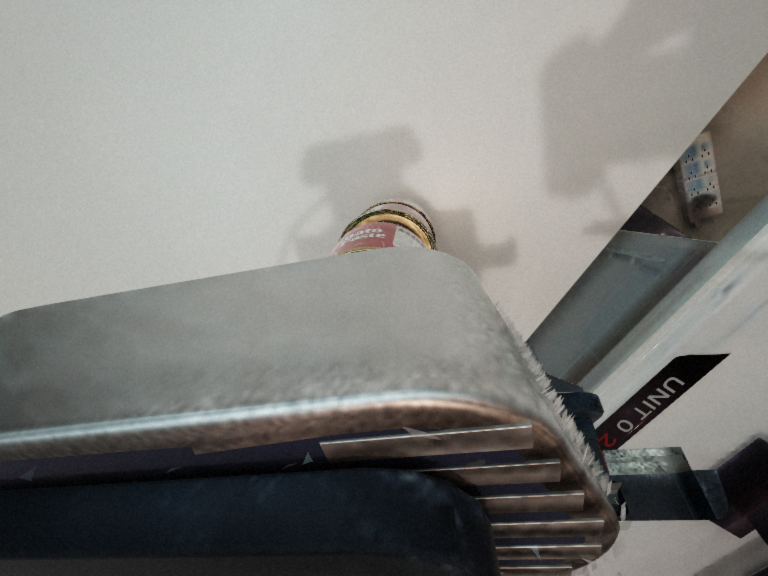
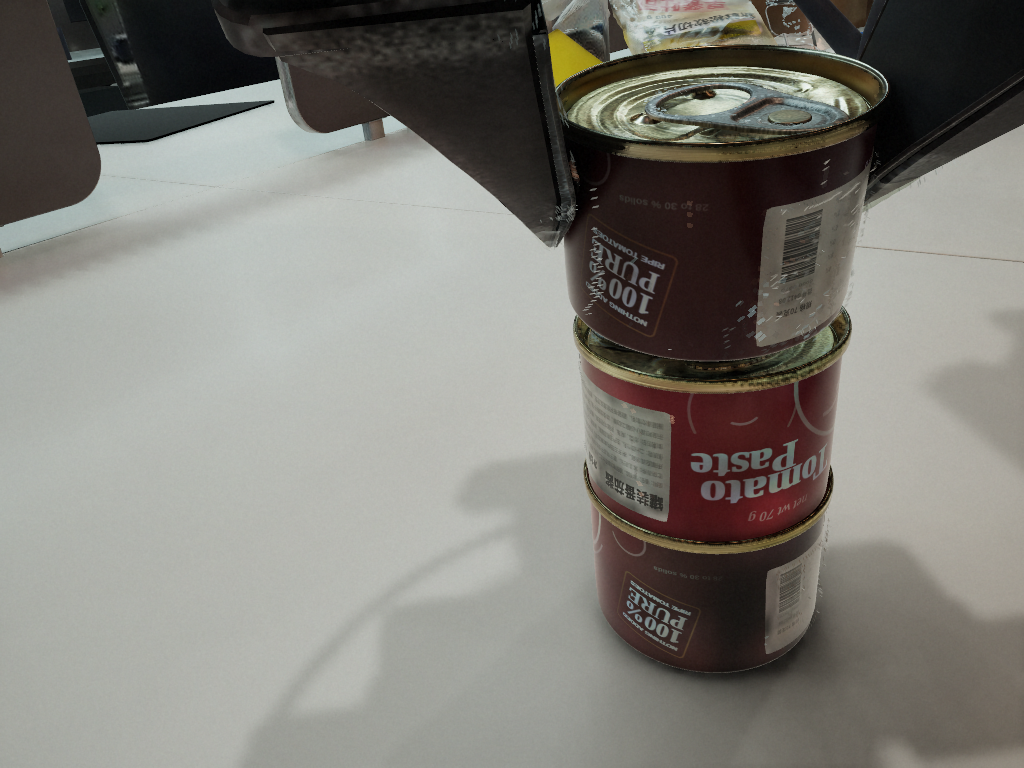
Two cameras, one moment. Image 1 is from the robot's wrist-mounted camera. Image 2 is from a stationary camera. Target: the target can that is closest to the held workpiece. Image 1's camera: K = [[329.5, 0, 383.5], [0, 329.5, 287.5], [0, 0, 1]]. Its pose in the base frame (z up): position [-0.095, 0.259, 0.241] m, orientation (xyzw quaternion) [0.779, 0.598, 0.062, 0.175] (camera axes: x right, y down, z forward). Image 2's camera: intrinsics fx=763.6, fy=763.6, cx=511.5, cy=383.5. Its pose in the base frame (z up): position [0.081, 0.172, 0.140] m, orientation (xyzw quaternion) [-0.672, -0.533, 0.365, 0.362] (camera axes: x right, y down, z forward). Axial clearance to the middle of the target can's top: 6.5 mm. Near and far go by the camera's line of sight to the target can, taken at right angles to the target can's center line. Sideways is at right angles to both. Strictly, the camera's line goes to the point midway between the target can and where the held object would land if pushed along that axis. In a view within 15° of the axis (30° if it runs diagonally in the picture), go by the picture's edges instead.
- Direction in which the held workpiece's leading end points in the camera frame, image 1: [0.09, -0.48, 0.87]

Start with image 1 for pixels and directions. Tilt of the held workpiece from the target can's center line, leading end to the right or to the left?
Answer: Left

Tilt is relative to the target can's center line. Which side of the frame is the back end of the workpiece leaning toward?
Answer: Right
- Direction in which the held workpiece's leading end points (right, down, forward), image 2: [0.10, 0.80, 0.59]
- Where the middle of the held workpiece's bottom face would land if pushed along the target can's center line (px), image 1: (384, 266)

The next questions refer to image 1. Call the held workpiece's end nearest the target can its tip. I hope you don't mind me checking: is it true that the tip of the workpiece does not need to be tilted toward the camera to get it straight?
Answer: Yes

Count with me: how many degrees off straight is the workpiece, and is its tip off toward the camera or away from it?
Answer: 7 degrees, toward the camera.
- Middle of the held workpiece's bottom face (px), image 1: (382, 270)
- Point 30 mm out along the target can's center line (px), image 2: (709, 167)
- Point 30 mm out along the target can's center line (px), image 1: (378, 280)
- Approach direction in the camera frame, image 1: [0.11, -0.35, 0.93]
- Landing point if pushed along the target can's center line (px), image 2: (703, 322)

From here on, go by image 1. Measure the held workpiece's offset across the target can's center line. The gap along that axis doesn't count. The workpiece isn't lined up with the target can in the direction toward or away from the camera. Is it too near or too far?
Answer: Too far

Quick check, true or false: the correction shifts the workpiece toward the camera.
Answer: True
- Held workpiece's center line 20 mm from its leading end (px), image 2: (709, 195)
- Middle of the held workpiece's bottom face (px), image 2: (703, 291)
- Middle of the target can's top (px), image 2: (706, 316)
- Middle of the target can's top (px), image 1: (386, 261)
